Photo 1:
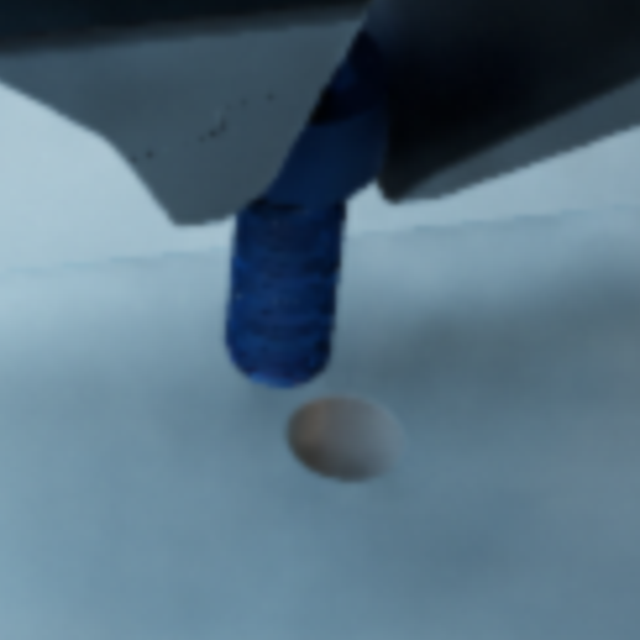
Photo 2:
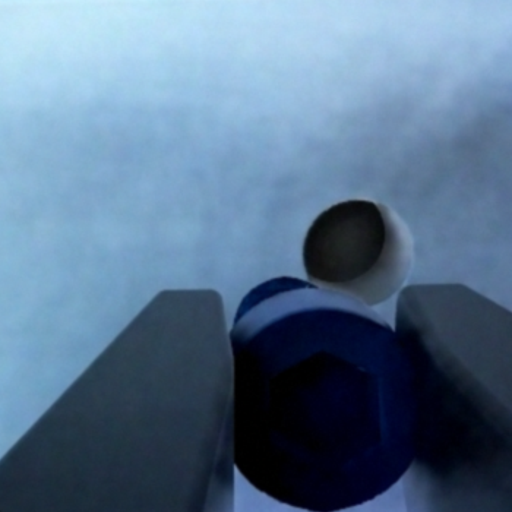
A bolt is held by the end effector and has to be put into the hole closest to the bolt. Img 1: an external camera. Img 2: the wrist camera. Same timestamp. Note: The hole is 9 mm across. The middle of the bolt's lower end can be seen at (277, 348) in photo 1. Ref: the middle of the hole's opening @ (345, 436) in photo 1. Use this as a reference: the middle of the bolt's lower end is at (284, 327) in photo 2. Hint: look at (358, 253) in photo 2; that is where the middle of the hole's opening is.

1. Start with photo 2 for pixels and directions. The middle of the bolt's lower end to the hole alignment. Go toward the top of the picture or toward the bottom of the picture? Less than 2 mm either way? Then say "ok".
Up

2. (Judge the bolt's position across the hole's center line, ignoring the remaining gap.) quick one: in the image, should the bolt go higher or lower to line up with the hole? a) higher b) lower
a

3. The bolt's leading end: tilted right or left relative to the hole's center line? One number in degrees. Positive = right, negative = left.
1

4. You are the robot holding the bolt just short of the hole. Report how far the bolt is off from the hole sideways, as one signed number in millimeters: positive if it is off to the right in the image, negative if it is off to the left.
-7.6 mm
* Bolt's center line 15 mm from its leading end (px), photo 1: (291, 201)
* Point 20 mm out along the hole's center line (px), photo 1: (371, 250)
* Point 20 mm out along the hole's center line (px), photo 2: (397, 288)
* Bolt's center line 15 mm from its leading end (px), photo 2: (303, 367)
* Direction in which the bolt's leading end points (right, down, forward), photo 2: [0.02, -0.06, 1.00]
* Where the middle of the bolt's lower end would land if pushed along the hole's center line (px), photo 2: (267, 298)
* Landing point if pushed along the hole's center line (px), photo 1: (262, 481)
